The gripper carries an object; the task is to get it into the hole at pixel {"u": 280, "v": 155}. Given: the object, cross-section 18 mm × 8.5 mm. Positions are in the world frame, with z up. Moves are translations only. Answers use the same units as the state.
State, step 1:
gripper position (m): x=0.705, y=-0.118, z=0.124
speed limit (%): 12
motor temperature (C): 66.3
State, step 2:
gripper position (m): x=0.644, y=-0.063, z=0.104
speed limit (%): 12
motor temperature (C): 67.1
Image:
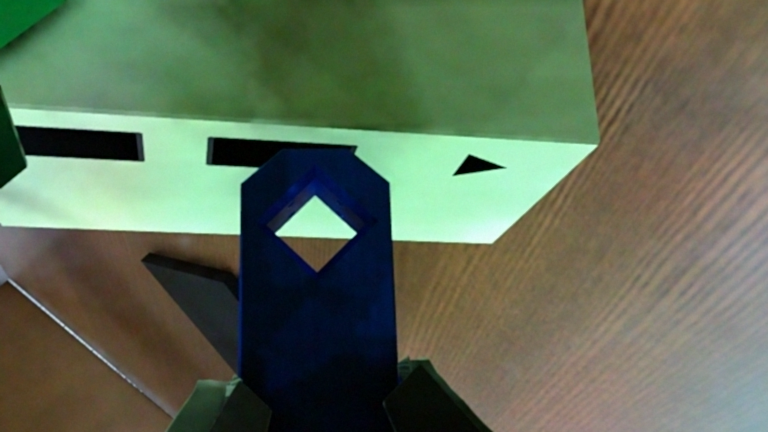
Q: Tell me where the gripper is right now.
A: x=0.644, y=-0.063, z=0.104
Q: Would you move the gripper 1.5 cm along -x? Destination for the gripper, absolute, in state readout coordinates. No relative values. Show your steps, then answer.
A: Now at x=0.644, y=-0.063, z=0.104
Move by x=-0.015, y=0.000, z=0.000
x: 0.644 - 0.015 = 0.629
y: -0.063 + 0.000 = -0.063
z: 0.104 + 0.000 = 0.104
Answer: x=0.629, y=-0.063, z=0.104
